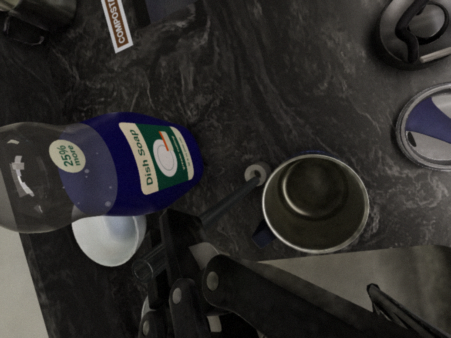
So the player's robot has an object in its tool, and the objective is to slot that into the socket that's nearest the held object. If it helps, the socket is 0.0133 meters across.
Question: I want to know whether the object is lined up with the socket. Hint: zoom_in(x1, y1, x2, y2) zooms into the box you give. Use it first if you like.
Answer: zoom_in(220, 120, 320, 220)
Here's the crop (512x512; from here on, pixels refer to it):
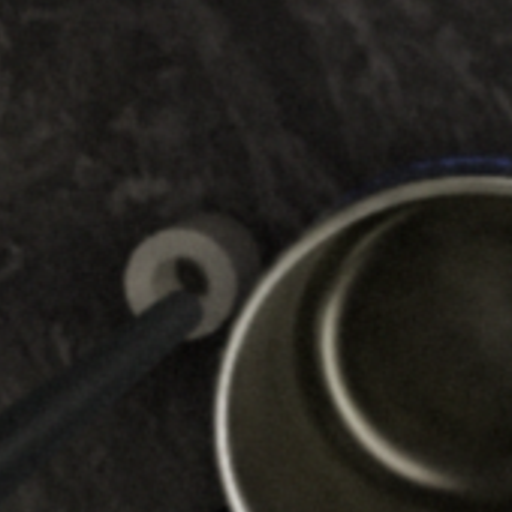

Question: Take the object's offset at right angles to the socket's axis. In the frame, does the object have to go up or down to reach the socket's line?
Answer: It has to go up in the frame.

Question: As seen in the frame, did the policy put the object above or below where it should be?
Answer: Below

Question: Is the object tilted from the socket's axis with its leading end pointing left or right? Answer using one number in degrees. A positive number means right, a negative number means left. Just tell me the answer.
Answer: 0

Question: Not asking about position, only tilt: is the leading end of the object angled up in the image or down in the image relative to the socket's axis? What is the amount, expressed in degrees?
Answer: up, 1 degree

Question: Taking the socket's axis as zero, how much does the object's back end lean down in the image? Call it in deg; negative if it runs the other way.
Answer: 1
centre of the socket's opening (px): [179, 284]
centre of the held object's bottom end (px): [181, 311]
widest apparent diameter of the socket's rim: 58 px
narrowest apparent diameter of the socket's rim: 56 px
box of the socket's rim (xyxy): [151, 255, 208, 312]
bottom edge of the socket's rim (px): [179, 312]
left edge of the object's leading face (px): [159, 310]
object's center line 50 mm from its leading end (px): [126, 355]
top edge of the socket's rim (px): [180, 255]
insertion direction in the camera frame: [0.31, -0.12, 0.94]
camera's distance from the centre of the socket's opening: 30.1 cm
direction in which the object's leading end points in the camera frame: [0.32, -0.13, 0.94]
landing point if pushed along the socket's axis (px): [183, 310]
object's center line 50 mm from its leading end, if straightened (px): [128, 352]
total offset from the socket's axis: 6.0 mm
